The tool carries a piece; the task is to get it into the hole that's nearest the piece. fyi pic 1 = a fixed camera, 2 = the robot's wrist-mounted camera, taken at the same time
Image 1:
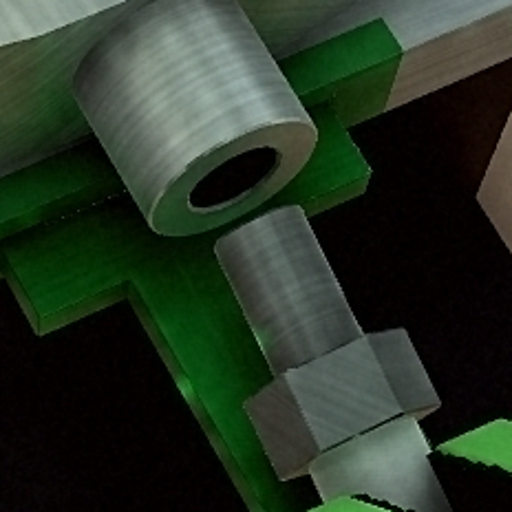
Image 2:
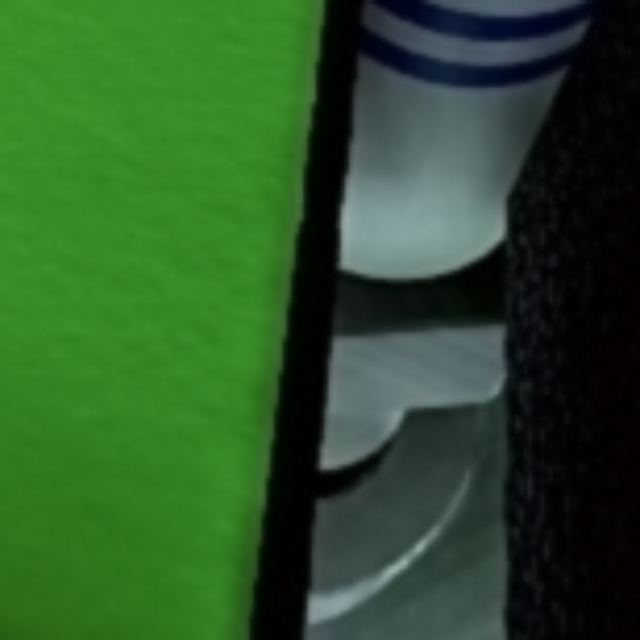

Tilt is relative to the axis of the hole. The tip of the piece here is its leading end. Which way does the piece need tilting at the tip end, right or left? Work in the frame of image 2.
Right
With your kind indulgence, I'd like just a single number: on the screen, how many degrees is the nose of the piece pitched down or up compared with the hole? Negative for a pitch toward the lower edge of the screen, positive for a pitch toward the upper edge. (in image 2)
-10°
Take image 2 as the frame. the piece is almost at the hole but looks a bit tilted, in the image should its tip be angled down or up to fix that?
its tip should be angled up.
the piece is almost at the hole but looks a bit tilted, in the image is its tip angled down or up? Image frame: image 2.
its tip is angled down.
